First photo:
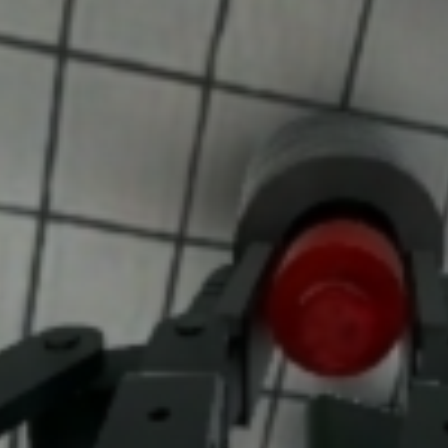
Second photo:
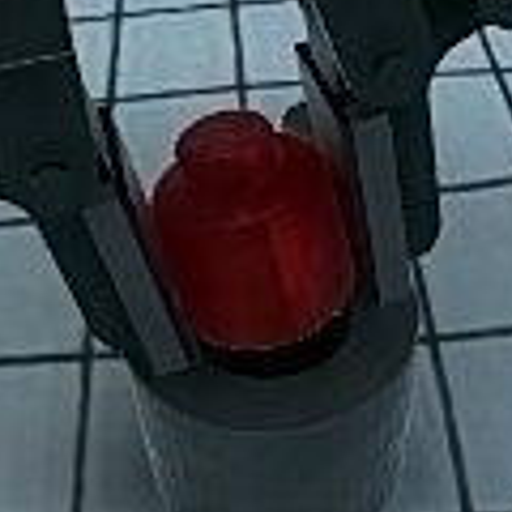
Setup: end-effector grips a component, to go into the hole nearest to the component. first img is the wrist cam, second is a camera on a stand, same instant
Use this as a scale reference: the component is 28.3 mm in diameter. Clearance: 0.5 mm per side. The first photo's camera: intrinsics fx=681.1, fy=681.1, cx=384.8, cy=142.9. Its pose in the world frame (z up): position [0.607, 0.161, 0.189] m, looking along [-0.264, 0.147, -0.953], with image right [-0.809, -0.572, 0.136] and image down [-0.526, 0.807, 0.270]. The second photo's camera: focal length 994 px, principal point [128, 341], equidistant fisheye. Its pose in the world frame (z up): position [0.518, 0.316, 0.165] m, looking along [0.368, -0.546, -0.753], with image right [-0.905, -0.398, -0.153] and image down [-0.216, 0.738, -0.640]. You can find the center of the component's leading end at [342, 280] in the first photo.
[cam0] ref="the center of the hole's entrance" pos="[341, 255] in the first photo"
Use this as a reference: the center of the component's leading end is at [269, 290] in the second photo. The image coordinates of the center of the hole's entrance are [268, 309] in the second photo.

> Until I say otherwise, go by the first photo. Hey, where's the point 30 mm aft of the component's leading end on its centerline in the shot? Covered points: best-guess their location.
[332, 328]
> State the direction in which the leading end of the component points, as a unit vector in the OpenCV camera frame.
[0.00, -0.09, 1.00]
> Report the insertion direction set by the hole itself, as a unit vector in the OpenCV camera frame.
[-0.14, -0.27, 0.95]
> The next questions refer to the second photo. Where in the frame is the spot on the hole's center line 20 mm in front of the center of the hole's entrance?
[262, 223]
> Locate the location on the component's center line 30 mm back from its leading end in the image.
[221, 134]
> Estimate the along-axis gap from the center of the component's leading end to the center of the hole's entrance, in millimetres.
7.6 mm
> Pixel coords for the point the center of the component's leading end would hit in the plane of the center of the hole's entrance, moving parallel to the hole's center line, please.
[271, 321]
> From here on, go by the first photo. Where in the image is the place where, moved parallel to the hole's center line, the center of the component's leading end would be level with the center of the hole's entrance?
[340, 266]
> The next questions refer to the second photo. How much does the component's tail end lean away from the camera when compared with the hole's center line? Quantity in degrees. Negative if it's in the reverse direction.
8
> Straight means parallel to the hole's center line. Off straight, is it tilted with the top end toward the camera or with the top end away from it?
Top away
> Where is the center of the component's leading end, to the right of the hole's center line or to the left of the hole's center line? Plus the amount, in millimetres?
Right, 0.3 mm
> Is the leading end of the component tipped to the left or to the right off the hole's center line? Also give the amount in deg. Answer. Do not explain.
Right, 10 degrees
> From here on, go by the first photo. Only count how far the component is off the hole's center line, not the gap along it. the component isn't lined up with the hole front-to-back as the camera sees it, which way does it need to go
forward, toward the camera
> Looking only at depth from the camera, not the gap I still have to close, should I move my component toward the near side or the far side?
Toward the near side.
